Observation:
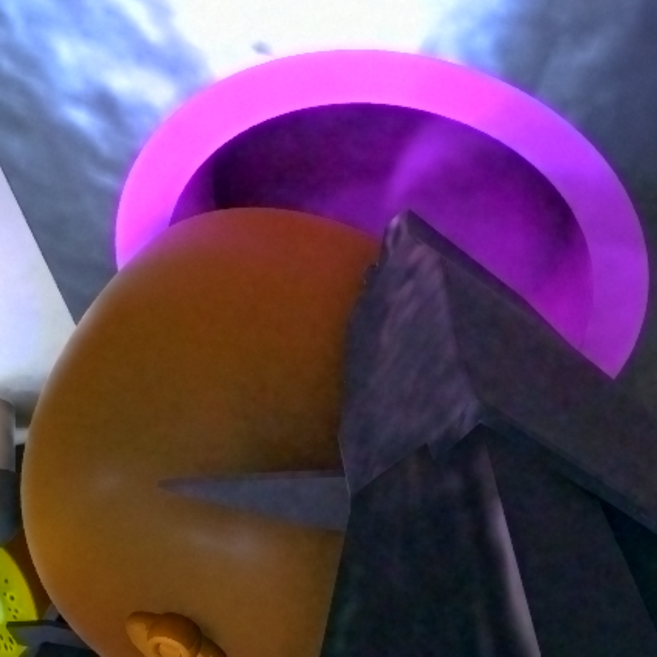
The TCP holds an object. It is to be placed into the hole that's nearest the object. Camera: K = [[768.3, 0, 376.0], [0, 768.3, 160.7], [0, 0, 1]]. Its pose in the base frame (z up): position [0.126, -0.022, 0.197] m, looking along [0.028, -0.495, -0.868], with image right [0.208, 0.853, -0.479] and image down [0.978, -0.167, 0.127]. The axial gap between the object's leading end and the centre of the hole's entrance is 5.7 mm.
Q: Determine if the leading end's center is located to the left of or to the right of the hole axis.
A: left

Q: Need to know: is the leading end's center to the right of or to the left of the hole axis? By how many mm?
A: 6.6 mm left

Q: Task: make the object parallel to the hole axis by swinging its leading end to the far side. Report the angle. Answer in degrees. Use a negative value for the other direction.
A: -1

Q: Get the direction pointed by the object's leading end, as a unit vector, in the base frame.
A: [-0.35, -0.18, -0.92]

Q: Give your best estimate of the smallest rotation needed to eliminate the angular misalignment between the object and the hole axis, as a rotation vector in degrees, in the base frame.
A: [-6, 5, 1]

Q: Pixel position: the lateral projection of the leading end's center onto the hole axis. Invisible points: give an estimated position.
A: [370, 324]

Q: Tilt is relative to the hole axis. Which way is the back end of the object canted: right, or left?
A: It's canted left.

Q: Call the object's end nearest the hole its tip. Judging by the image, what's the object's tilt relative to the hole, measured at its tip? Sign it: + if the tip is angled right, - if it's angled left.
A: 7°

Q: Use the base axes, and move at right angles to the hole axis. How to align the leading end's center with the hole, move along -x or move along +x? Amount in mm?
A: 4.7 mm -x

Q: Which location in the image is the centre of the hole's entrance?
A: [375, 292]

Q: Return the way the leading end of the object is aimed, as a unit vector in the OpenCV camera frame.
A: [0.22, -0.43, 0.88]

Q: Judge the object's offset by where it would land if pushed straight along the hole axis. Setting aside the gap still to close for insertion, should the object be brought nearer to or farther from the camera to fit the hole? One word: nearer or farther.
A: nearer

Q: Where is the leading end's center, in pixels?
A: [300, 372]

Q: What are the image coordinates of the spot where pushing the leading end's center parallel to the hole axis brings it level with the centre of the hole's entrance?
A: [308, 338]
